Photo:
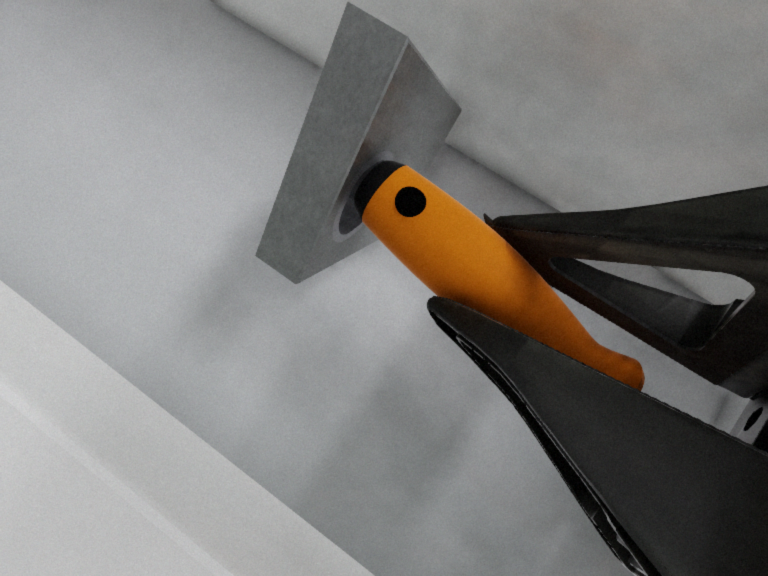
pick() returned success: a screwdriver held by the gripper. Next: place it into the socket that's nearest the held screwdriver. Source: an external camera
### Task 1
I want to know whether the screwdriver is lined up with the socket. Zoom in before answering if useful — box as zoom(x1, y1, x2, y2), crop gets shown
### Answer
zoom(310, 10, 690, 390)
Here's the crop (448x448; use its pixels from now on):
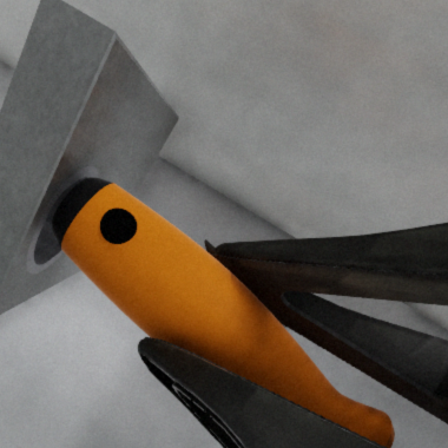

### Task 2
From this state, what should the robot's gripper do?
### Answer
Swing the screwdriver's tail end 7 deg toward the top of the picture, pivoting on its leading end. Shift the screwdriver 6 mm toward the bottom of the picture and 8 mm to the far side. Then slide it straight in.
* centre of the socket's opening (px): [63, 223]
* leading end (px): [72, 203]
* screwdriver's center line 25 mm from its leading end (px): [141, 263]
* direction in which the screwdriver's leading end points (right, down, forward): [-0.74, -0.67, 0.09]
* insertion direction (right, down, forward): [-0.82, -0.56, 0.10]
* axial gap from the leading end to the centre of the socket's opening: 2 mm
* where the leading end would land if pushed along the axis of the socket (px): [67, 200]
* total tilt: 7 deg
